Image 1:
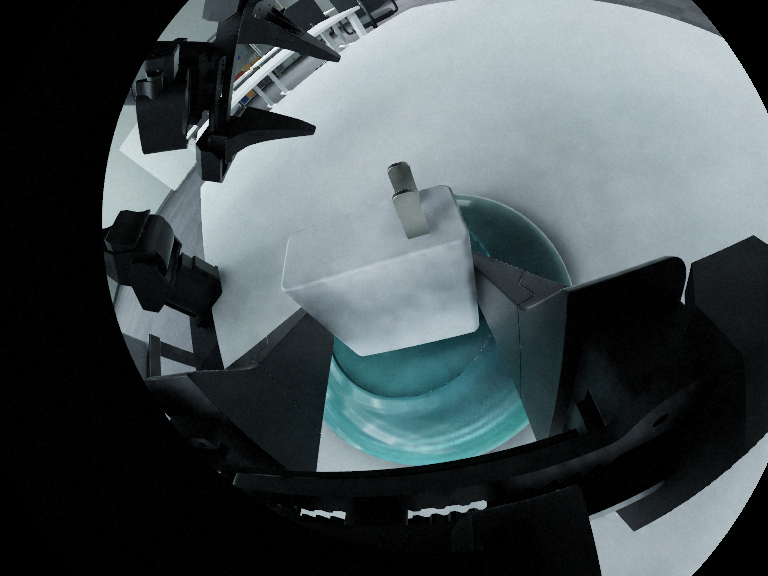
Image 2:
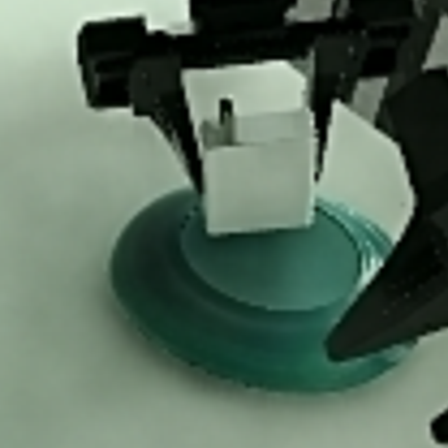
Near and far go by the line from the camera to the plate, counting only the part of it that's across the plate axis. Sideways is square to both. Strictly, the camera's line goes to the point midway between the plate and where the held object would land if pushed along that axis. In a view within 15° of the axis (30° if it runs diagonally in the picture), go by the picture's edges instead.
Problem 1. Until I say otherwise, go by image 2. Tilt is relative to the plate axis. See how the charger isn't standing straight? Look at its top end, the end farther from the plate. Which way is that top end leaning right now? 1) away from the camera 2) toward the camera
2

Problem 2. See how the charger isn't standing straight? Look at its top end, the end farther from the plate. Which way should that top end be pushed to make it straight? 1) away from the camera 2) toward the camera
1

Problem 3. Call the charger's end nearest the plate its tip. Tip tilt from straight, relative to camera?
6.4° away from the camera.

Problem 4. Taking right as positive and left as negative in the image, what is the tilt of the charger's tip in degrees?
8.9°

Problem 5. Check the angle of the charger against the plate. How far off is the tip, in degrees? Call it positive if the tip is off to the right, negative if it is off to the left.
+8.9°

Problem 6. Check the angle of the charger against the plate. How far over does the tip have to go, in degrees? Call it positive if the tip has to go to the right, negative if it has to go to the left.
-8.9°

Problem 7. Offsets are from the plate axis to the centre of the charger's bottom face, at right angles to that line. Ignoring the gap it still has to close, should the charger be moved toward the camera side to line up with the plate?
Yes

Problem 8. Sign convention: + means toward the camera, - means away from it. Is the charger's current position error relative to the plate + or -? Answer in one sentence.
The error is -.

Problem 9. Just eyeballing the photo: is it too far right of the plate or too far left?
It's too far left.

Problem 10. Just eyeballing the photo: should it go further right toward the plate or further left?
It should go further right.
